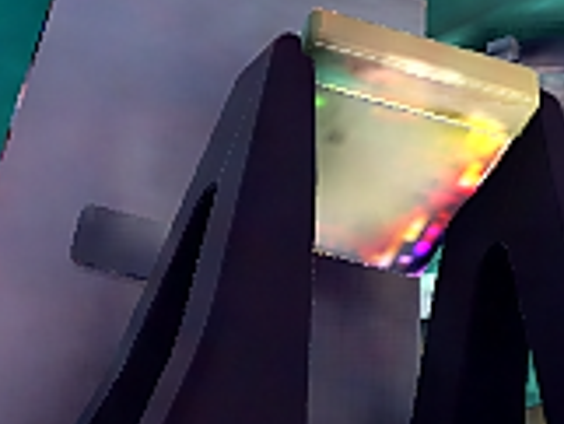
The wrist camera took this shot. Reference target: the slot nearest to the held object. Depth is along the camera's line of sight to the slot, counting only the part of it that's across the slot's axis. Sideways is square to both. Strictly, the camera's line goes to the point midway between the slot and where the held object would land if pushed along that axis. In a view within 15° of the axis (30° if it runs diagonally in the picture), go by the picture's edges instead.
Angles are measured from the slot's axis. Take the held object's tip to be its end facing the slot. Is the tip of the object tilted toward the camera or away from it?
toward
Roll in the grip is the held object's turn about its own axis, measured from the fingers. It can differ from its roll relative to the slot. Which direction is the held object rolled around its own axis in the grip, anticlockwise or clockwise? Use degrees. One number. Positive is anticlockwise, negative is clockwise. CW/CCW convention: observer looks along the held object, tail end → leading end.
-4
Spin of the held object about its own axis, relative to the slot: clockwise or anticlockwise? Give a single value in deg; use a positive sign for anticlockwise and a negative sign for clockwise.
0
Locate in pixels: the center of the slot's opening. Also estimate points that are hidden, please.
[186, 259]
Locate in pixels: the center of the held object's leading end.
[321, 238]
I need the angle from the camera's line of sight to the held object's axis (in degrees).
37
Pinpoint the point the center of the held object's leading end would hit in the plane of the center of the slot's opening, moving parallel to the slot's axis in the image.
[291, 286]
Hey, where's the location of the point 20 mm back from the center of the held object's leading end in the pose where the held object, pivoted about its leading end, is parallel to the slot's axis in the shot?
[380, 142]
